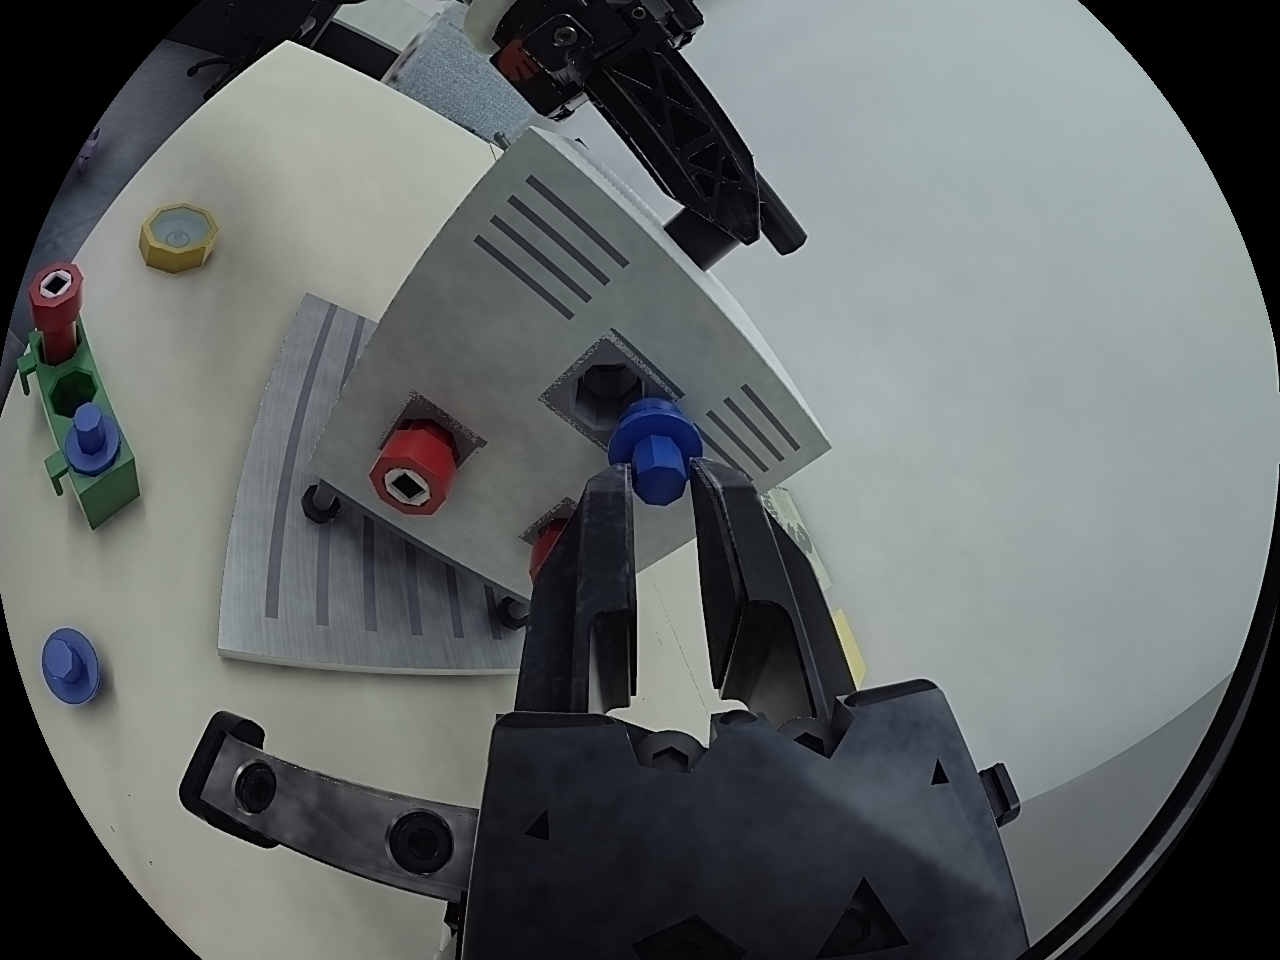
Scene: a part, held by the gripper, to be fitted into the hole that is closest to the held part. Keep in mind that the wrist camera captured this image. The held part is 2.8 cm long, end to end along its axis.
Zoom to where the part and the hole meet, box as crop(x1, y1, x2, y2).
crop(550, 280, 820, 550)
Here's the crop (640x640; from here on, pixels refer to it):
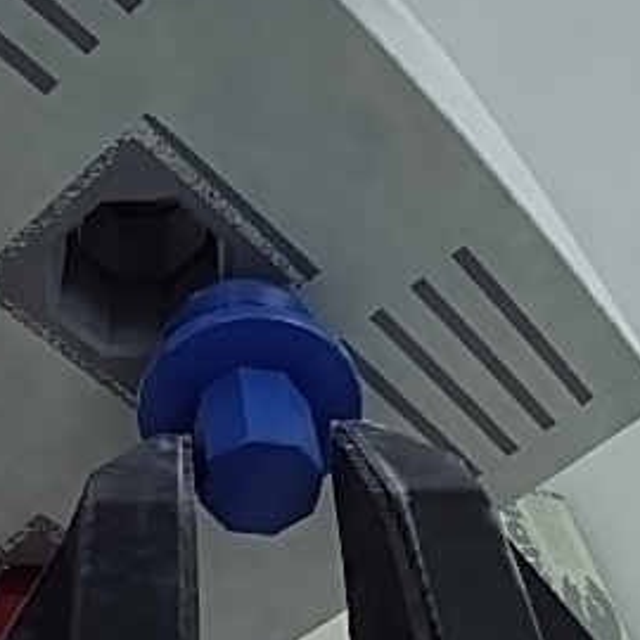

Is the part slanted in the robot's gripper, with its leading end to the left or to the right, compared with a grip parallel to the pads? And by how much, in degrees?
left, 1°

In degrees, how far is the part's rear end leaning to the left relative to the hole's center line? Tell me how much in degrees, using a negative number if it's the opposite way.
-1

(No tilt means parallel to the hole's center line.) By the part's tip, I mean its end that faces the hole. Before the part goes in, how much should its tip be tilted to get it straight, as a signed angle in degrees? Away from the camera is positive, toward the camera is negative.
-6°

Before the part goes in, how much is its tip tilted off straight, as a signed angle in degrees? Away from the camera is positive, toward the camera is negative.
+6°

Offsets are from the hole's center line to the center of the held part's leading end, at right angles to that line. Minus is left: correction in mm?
-11 mm

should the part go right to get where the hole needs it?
no

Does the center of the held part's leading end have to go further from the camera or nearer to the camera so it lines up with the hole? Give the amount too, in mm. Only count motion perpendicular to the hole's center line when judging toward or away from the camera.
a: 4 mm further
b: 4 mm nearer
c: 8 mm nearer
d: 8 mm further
c

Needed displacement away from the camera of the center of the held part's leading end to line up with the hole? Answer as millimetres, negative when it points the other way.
-8

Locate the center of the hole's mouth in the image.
(139, 277)

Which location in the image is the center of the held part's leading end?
(240, 342)

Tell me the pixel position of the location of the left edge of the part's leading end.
(164, 346)

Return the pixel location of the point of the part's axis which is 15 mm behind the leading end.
(250, 413)

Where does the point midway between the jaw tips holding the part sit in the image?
(249, 451)

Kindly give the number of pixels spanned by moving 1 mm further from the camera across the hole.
7.7

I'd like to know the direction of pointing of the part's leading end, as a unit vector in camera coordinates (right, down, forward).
[-0.05, -0.58, 0.81]

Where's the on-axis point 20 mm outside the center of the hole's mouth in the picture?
(136, 384)

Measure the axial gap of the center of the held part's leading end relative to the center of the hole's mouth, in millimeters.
2 mm

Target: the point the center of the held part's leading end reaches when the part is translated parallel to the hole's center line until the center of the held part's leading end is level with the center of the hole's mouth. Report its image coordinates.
(239, 332)

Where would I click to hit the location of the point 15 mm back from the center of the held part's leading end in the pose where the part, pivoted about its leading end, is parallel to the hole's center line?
(249, 425)
